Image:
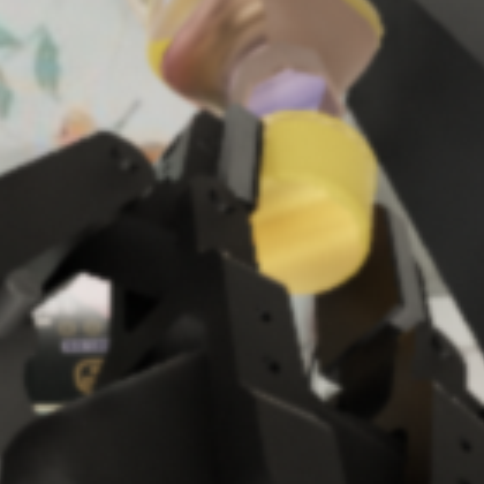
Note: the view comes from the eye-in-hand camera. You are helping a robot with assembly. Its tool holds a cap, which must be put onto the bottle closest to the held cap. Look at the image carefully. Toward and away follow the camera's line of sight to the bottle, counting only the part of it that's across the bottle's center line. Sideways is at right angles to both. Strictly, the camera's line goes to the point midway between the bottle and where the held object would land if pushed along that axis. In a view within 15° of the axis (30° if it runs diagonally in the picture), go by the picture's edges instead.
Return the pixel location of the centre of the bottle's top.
(290, 116)

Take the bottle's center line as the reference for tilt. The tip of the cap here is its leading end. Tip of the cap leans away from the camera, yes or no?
No

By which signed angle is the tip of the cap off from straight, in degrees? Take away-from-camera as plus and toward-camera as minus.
-6.6°

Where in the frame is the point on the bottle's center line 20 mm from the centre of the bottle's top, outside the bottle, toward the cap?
(302, 147)

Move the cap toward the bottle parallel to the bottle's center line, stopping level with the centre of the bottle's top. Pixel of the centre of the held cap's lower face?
(278, 116)

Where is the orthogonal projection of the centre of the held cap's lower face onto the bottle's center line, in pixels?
(312, 174)

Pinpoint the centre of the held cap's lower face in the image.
(299, 175)

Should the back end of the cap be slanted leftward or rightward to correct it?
It should be slanted rightward.

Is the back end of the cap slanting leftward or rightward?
It slants leftward.

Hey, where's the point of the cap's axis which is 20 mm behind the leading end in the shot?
(291, 233)

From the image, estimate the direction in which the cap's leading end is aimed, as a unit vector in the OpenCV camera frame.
[0.19, -0.64, 0.75]

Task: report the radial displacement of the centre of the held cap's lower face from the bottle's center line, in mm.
2.9 mm
